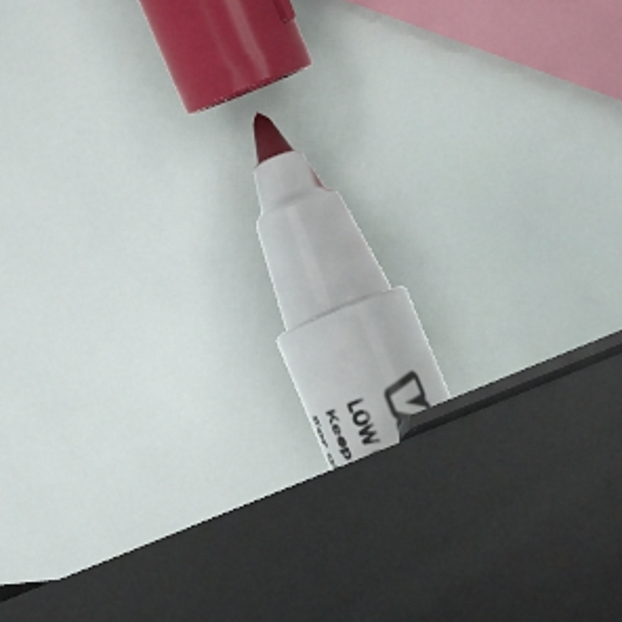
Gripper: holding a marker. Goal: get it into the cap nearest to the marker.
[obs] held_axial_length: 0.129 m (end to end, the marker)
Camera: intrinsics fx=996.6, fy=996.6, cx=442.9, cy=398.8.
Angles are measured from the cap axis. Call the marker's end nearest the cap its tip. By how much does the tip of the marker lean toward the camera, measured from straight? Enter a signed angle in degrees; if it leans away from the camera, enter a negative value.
-15°
